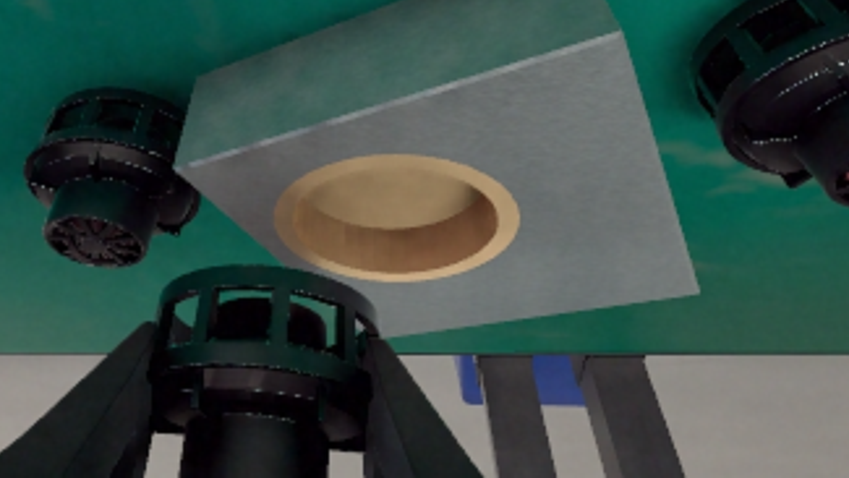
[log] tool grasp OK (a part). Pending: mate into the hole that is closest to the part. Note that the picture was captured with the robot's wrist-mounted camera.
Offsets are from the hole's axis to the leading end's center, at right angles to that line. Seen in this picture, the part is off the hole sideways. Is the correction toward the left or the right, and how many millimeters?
Toward the right, 23 mm
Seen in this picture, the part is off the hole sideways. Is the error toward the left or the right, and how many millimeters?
Toward the left, 23 mm
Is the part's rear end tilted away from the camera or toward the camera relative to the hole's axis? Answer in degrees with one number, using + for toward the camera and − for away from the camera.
-1
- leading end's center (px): [268, 313]
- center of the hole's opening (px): [393, 226]
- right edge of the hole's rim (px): [497, 230]
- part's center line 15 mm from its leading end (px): [259, 415]
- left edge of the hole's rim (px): [292, 222]
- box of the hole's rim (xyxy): [292, 167, 498, 273]
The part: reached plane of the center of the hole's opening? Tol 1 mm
no
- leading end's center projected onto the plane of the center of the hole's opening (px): [276, 223]
